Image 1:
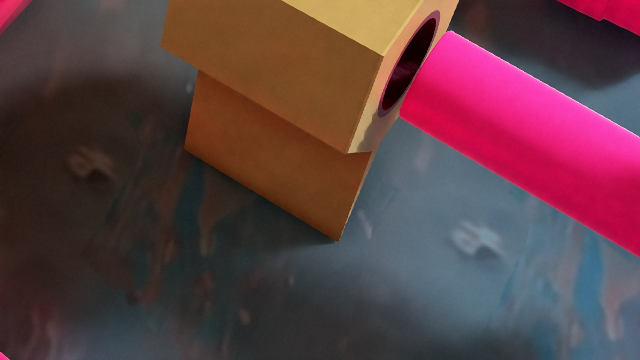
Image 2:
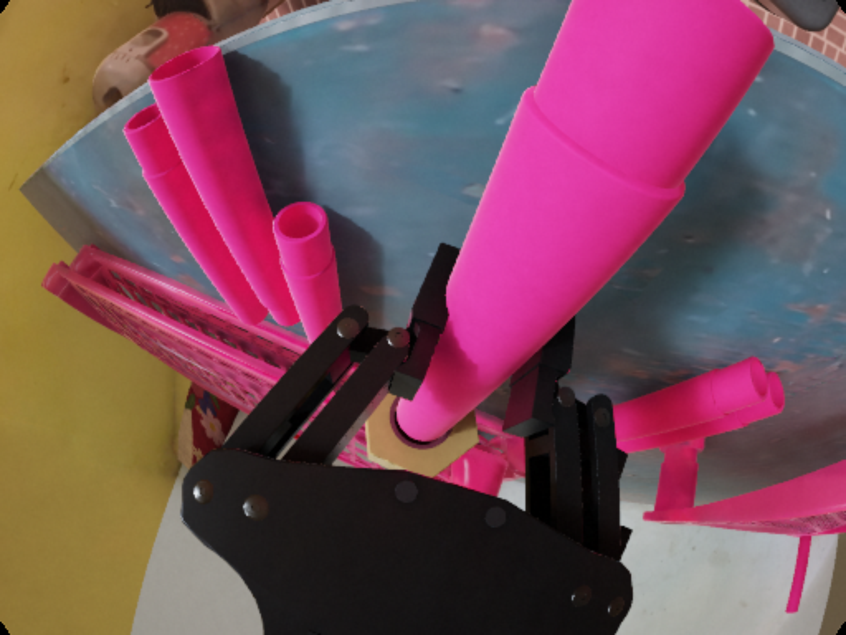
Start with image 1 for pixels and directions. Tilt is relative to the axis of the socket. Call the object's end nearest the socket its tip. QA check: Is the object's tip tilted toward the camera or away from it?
The tip is tilted 4° toward the camera.
